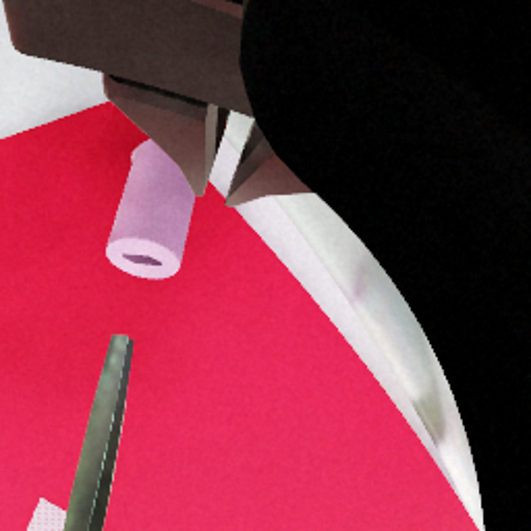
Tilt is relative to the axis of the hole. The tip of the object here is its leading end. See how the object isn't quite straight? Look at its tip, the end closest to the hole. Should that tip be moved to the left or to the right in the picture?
Right
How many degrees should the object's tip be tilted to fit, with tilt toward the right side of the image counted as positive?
2°
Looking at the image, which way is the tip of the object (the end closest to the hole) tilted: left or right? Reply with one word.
left
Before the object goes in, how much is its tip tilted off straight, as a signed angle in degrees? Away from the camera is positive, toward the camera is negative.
+14°
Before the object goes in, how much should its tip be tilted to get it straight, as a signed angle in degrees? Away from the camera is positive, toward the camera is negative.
-14°
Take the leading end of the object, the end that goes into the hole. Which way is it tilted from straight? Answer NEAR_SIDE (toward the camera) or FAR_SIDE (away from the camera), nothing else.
FAR_SIDE
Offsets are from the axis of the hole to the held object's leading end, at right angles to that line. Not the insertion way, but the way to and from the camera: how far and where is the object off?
5.0 mm too far from the camera
